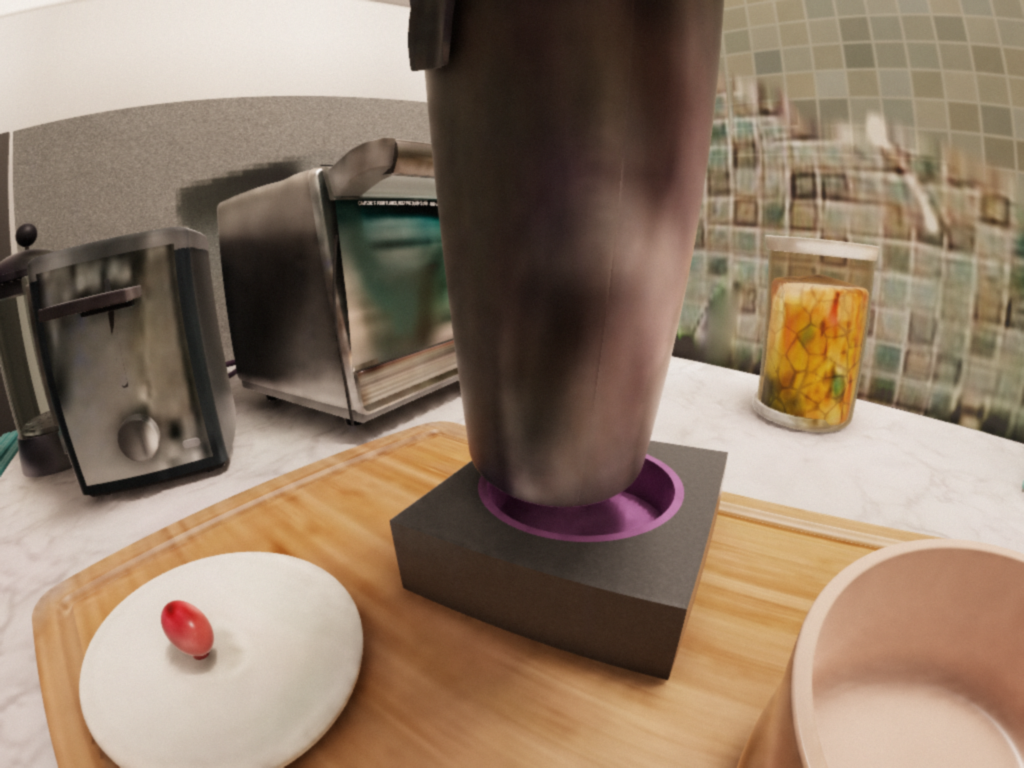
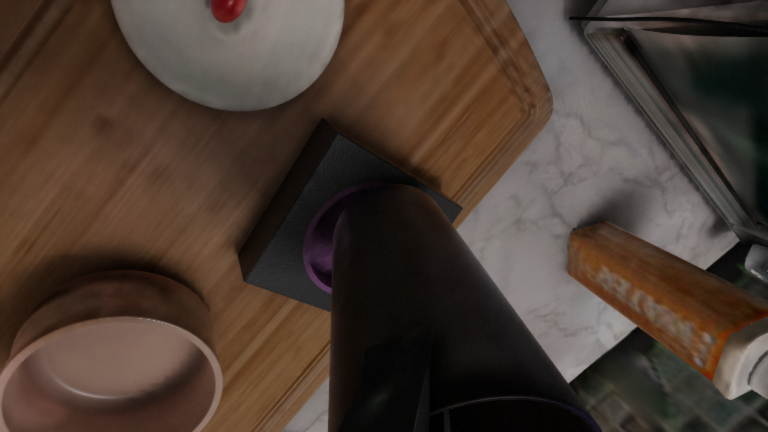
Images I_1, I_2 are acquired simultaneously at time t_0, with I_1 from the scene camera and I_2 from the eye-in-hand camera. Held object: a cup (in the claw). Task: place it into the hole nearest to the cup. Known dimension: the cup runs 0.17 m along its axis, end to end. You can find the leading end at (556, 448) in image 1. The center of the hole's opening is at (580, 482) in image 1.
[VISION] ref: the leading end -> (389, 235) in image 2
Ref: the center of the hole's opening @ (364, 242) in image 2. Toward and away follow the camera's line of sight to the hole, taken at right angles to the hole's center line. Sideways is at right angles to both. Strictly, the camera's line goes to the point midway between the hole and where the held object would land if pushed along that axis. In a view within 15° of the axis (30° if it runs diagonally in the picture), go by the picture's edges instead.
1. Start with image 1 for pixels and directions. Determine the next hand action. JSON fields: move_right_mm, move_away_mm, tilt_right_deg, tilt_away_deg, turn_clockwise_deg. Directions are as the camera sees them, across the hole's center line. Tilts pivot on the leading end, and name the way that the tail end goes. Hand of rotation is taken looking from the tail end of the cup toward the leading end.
{"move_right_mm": 10.2, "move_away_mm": -10.9, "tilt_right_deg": -4, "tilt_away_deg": 14, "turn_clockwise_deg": 0}

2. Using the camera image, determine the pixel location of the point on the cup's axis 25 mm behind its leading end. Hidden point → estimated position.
(559, 398)

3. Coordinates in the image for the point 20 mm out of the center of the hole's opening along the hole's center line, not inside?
(581, 437)

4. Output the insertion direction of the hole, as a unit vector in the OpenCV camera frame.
[0.04, 0.95, 0.30]

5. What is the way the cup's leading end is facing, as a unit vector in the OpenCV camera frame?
[0.00, 0.85, 0.52]

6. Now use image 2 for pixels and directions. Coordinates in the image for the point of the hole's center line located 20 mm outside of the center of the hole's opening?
(375, 257)

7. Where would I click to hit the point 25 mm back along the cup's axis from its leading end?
(395, 256)

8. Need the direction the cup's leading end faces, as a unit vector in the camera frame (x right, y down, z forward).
[-0.14, -0.44, 0.88]

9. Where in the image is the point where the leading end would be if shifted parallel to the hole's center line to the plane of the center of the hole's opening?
(383, 228)

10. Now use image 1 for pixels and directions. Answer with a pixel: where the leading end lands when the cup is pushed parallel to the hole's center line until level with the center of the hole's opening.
(556, 469)
